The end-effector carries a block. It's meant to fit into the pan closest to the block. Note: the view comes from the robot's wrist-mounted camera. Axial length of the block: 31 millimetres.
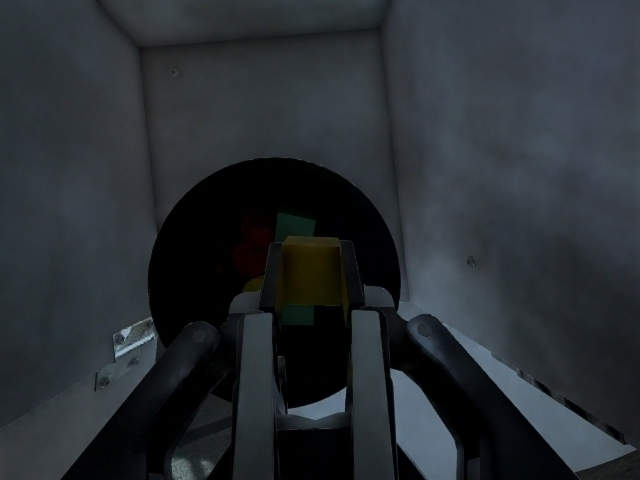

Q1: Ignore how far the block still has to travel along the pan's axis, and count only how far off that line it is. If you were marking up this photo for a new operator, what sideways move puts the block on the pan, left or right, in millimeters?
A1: Left, 25.0 mm

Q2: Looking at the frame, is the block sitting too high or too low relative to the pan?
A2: Too high

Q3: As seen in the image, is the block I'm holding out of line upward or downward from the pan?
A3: upward

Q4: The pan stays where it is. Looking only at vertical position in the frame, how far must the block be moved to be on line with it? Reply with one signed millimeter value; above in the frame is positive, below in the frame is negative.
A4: -15.8 mm

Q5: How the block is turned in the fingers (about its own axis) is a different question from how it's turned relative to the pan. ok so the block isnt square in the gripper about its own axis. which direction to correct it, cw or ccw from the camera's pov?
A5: ccw

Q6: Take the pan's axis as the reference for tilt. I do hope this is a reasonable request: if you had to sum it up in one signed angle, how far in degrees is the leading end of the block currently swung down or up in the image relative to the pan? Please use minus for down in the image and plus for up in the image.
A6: +9°
